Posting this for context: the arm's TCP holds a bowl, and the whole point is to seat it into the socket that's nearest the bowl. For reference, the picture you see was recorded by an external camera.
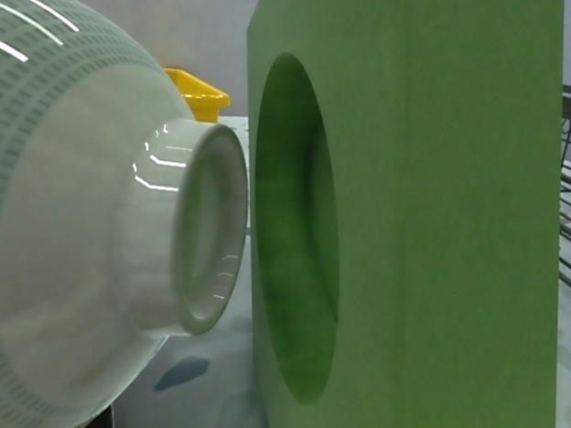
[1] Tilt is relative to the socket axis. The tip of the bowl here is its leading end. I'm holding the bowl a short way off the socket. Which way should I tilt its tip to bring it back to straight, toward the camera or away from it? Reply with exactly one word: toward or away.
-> away
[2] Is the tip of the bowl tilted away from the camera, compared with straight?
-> No
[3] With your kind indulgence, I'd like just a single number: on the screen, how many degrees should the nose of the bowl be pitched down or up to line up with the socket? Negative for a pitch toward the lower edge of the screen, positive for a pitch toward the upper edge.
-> +7°
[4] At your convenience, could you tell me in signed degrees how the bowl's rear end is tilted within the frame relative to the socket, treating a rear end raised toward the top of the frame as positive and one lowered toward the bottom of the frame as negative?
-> +7°
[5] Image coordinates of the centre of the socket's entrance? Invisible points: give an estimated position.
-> (279, 218)
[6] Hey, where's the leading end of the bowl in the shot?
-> (222, 224)
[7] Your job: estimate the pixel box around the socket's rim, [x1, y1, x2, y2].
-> [254, 52, 339, 406]
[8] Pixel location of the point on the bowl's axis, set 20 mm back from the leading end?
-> (136, 220)
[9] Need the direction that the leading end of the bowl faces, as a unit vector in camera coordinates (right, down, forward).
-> [1.00, 0.05, 0.04]
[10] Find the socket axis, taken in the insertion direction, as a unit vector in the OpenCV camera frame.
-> [0.91, -0.02, 0.41]
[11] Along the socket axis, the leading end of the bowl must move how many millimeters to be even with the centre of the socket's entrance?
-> 14 mm
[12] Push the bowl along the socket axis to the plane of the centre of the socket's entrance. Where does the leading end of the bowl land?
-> (279, 219)
